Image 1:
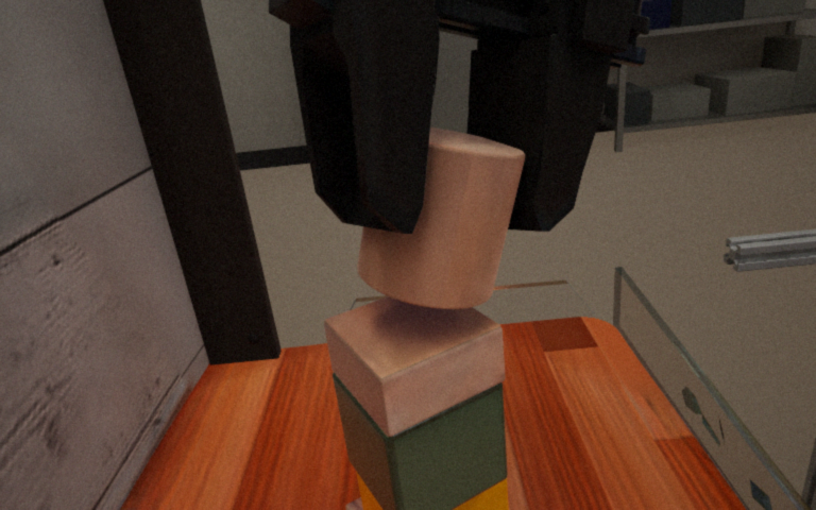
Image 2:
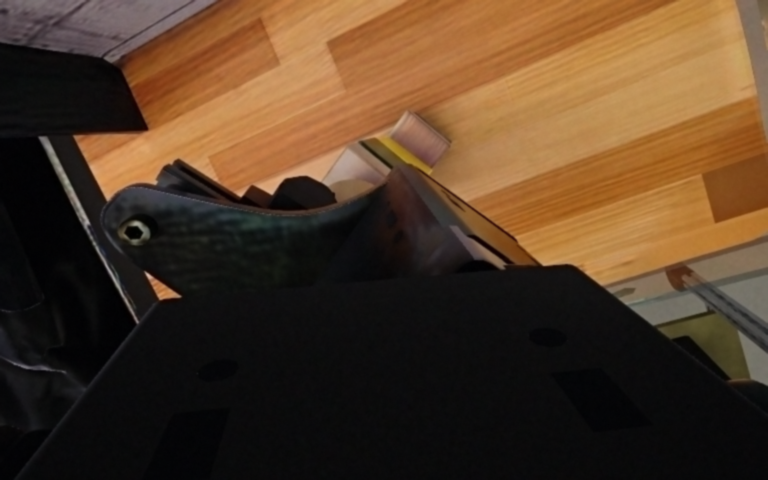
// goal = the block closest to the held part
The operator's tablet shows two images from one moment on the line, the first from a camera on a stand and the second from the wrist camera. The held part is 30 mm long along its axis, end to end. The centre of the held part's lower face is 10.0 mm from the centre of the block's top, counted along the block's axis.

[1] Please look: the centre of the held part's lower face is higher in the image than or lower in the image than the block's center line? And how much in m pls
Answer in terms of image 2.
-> lower, 0.0041 m

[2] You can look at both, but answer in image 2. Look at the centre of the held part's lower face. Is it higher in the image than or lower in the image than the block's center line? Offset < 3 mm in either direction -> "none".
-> lower

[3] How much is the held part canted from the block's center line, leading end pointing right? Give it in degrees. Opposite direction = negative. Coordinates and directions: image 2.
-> -10

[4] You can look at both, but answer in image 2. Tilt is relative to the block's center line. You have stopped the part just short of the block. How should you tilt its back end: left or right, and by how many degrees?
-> Left, 10°

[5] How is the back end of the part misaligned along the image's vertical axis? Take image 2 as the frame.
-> Tilted down

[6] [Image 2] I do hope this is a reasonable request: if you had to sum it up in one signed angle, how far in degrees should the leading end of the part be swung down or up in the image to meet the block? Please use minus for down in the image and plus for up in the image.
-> -13°
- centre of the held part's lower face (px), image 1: (424, 279)
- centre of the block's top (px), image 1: (408, 321)
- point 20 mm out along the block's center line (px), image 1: (398, 237)
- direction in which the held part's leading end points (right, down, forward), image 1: [-0.17, 0.93, 0.33]
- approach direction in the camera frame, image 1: [0.10, 0.91, 0.40]
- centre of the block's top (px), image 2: (355, 200)
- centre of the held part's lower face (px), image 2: (353, 217)
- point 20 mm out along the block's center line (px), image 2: (341, 211)
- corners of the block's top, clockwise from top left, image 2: (347, 143), (411, 195), (363, 253), (303, 204)
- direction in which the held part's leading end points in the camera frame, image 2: [0.01, -0.47, 0.88]
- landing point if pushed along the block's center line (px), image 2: (359, 211)
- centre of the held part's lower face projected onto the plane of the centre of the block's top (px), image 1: (428, 320)
